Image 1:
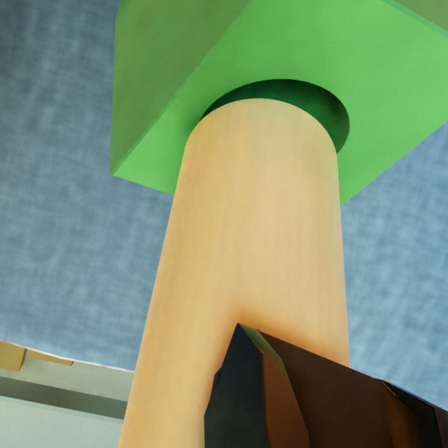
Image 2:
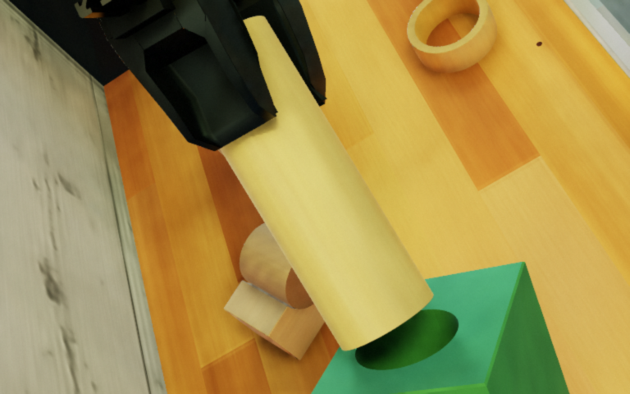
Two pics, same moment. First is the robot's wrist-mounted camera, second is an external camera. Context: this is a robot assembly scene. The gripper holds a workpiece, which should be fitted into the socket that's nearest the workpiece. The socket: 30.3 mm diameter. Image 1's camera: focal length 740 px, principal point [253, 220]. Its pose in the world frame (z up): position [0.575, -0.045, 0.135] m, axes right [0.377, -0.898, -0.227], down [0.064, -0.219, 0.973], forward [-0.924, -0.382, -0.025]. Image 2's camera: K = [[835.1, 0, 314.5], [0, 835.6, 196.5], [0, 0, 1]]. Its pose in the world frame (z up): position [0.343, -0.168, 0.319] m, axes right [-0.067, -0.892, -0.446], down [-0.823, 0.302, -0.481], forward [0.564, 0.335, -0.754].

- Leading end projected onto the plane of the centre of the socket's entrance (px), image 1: [257, 137]
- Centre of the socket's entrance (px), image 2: [406, 338]
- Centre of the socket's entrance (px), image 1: [273, 135]
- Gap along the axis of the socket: 7.1 mm
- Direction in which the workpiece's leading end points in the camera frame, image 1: [0.05, -0.63, 0.78]
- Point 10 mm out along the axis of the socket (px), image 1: [278, 174]
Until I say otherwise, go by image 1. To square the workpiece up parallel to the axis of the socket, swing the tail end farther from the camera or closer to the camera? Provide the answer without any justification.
Farther
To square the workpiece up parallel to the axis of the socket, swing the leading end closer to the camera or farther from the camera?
Closer
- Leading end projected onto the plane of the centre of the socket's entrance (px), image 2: [396, 343]
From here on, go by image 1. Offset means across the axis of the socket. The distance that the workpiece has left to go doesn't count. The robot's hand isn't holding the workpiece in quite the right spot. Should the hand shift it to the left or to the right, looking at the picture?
It should shift it to the right.
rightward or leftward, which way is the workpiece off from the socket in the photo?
leftward
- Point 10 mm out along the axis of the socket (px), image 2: [394, 307]
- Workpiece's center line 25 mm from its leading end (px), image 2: [340, 244]
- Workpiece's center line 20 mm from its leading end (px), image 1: [254, 232]
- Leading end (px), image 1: [260, 165]
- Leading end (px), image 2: [387, 321]
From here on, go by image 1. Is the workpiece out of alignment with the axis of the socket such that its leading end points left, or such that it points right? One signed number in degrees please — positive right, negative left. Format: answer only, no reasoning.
6
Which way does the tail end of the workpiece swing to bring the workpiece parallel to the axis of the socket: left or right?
Right
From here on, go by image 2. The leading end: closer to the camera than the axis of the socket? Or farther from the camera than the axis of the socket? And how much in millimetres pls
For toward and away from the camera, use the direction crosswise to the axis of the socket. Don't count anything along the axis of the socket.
0.9 mm closer
